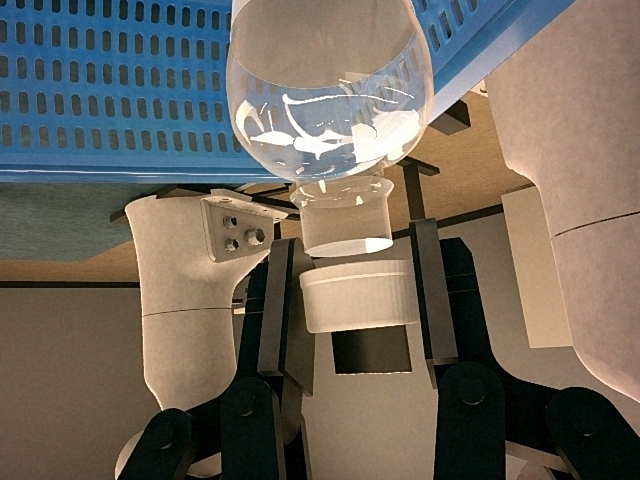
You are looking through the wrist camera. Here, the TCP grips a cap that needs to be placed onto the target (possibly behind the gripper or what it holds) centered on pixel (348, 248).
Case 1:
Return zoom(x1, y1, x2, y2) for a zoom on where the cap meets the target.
zoom(260, 190, 450, 380)
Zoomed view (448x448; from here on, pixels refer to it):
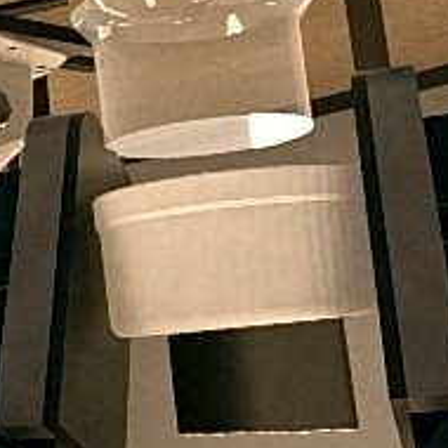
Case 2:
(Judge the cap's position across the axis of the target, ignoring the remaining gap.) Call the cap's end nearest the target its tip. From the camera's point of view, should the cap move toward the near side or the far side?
Toward the far side.
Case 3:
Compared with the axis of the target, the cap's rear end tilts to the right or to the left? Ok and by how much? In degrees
left, 1°
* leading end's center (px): (229, 188)
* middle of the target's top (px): (208, 138)
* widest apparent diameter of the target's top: 208 px
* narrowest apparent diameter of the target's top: 36 px
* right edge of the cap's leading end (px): (367, 173)
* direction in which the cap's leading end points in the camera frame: [-0.10, -0.98, 0.19]
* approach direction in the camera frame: [-0.11, -0.98, 0.19]
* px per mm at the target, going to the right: 8.4
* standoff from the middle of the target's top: 7.3 mm
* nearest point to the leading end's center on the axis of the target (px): (215, 198)
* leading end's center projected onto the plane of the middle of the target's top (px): (221, 124)
